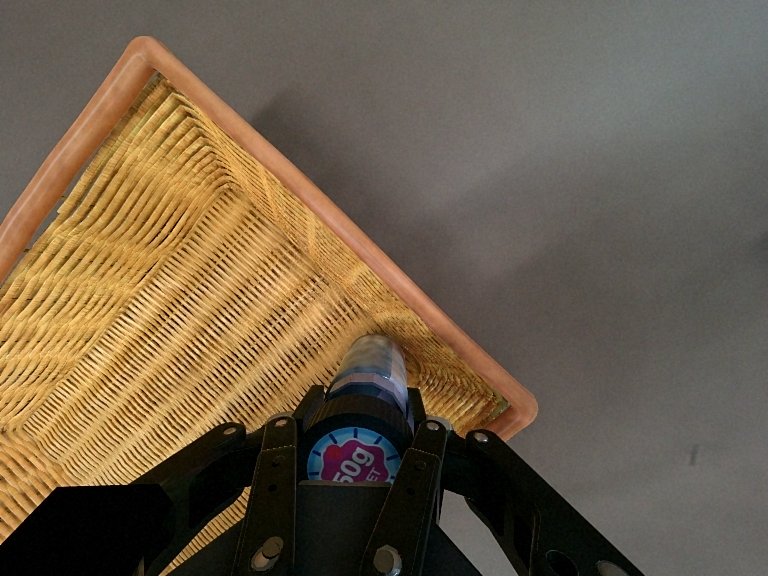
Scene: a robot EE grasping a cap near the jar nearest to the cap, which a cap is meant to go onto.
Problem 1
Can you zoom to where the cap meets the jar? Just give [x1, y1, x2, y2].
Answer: [270, 320, 460, 510]
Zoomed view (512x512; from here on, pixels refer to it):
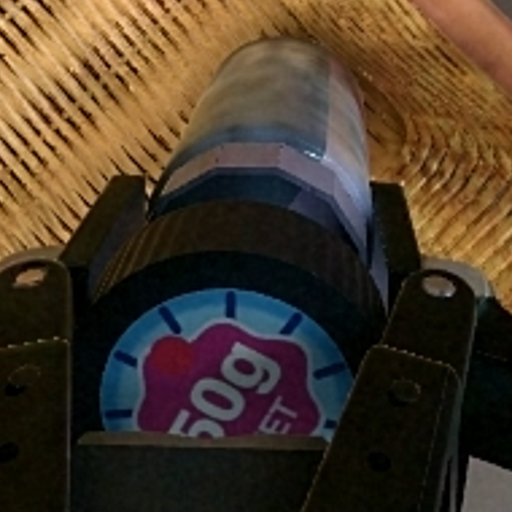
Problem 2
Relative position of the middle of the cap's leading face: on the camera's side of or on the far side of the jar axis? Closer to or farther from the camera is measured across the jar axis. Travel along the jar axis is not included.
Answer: far side
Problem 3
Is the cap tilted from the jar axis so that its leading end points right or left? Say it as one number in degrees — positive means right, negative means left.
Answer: -2
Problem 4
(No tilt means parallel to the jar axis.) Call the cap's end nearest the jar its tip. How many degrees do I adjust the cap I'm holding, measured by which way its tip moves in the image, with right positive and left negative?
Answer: 2°
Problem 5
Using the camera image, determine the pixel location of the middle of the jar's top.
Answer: (250, 277)
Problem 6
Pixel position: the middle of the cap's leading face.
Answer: (238, 337)
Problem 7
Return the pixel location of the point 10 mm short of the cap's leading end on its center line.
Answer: (230, 386)
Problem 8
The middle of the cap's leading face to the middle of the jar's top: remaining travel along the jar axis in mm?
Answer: 12.2 mm
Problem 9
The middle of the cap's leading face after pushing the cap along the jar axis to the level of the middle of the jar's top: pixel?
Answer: (248, 289)
